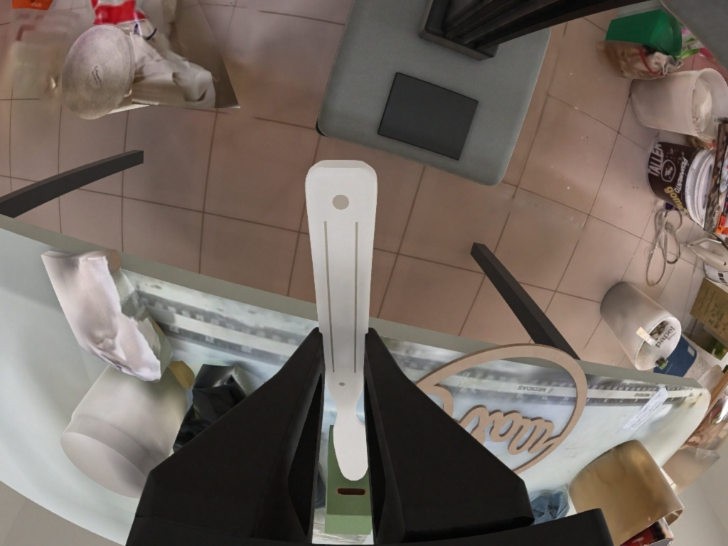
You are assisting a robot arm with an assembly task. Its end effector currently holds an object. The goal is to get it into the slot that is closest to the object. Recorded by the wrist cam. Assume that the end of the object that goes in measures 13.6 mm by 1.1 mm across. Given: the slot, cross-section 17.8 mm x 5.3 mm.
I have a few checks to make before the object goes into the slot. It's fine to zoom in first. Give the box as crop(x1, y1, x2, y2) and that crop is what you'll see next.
crop(300, 420, 400, 520)
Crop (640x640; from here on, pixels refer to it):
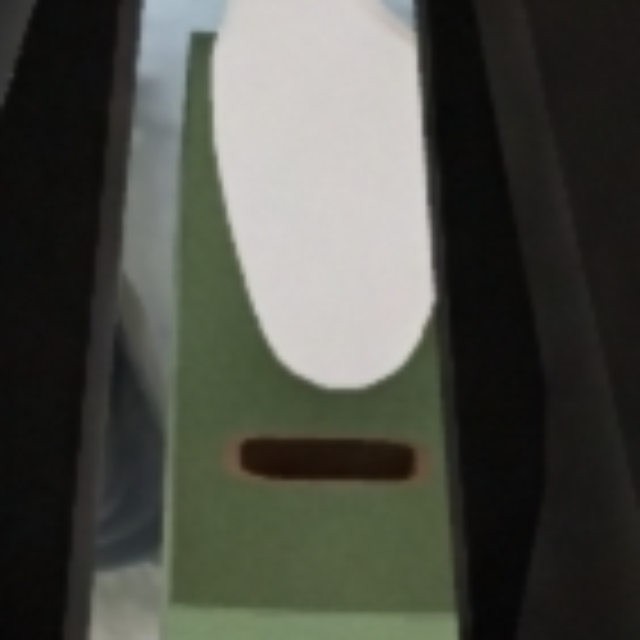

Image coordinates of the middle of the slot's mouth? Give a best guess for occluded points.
(328, 459)

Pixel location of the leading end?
(342, 382)

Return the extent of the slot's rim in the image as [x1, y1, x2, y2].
[239, 436, 416, 482]

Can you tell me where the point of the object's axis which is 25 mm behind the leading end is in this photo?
(341, 294)

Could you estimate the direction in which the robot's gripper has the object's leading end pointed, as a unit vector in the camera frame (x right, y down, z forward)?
[-0.02, 0.78, 0.62]

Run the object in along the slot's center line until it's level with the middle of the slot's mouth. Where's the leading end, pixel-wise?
(327, 459)

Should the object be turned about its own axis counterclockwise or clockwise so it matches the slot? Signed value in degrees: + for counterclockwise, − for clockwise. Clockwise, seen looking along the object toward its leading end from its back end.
+2

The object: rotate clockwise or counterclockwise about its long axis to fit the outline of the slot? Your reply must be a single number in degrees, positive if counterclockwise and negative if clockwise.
+2

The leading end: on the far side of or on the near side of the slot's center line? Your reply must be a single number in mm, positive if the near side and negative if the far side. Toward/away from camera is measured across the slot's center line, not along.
0.0

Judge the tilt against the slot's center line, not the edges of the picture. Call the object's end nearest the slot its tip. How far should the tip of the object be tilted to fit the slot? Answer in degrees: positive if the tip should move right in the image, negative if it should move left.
-4°

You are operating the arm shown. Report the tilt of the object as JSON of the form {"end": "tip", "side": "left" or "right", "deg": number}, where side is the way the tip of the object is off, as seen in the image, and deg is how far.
{"end": "tip", "side": "right", "deg": 4}

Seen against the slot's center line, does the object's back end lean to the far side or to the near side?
near side

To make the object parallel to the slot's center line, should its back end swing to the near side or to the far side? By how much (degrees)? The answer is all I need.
14° to the far side
